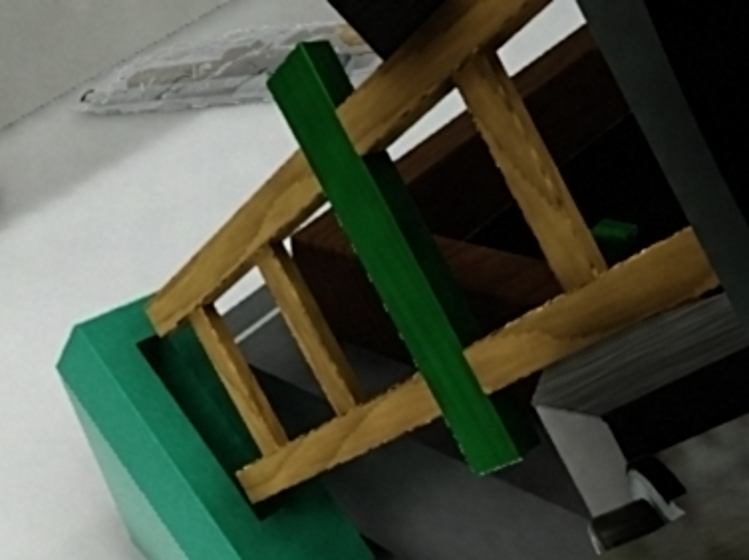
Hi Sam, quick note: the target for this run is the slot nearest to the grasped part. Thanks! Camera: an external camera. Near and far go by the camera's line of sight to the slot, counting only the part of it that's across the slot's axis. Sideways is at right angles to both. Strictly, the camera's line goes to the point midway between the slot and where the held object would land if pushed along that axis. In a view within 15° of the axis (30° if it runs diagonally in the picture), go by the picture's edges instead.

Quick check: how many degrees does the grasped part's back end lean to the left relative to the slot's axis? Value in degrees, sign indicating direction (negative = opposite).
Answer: -10

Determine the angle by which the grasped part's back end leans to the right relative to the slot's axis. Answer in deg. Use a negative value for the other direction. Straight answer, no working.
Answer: 10
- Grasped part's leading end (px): (209, 401)
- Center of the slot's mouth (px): (210, 424)
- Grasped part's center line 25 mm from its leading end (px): (301, 335)
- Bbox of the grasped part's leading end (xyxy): [142, 298, 273, 505]
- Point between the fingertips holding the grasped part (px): (507, 191)
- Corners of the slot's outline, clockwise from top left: (135, 343), (163, 331), (286, 505), (260, 522)
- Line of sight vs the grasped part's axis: 46°
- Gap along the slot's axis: 5.1 mm
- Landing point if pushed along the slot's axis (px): (197, 414)
